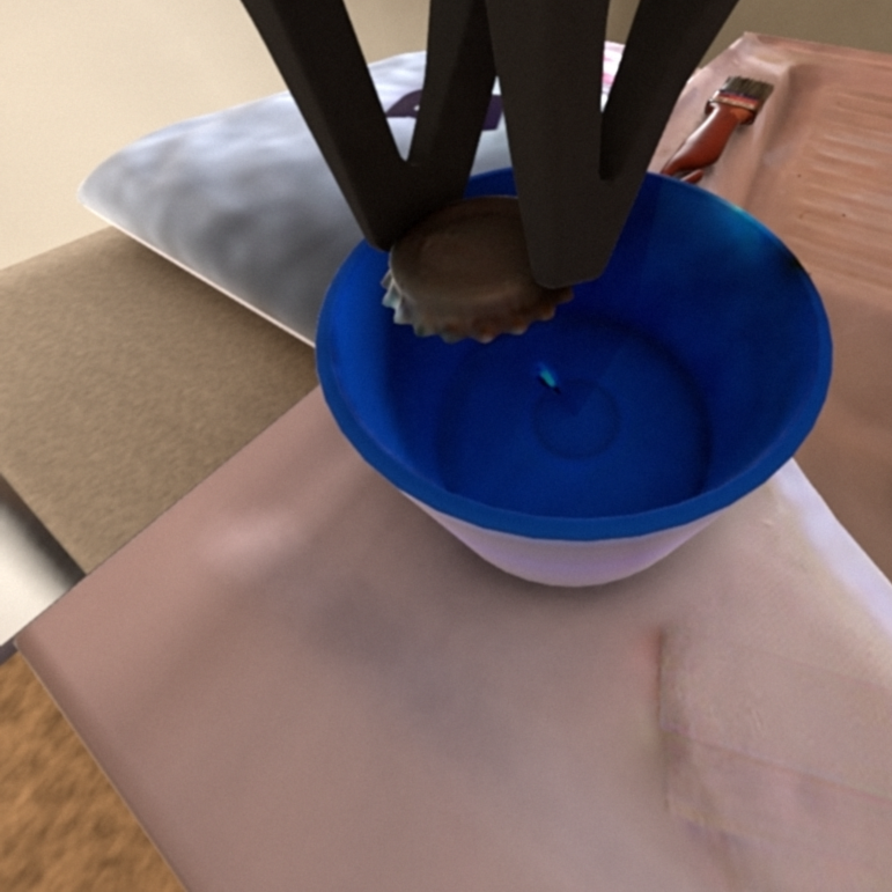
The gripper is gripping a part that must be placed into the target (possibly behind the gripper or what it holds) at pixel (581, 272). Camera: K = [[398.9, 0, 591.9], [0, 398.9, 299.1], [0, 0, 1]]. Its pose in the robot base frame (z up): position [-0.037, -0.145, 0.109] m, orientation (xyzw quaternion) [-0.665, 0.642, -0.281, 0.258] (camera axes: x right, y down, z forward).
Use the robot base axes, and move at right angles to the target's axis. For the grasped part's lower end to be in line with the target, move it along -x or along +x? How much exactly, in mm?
9 mm +x
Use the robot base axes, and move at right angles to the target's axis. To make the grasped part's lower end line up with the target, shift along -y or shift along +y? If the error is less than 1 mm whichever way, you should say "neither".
-y
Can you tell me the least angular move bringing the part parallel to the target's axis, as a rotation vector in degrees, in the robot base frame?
[3, 0, 0]
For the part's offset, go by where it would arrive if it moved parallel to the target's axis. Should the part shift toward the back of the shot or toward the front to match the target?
Toward the back
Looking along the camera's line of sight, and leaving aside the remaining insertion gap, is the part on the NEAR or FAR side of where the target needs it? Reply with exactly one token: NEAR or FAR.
NEAR
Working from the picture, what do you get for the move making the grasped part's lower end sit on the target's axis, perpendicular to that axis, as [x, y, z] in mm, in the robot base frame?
[9.1, -16.0, 0.0]
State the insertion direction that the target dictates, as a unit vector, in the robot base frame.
[0.00, 0.00, -1.00]
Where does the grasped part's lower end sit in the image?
[486, 266]
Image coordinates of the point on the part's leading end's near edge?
[481, 344]
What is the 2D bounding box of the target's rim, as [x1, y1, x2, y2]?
[333, 166, 818, 517]
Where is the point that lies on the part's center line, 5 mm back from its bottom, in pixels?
[480, 242]
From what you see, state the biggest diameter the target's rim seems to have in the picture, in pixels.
487
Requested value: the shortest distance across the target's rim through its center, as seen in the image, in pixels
348
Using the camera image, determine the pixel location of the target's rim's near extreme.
[626, 515]
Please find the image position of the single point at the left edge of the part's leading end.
[383, 276]
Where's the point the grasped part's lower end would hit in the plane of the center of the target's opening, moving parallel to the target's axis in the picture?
[493, 301]
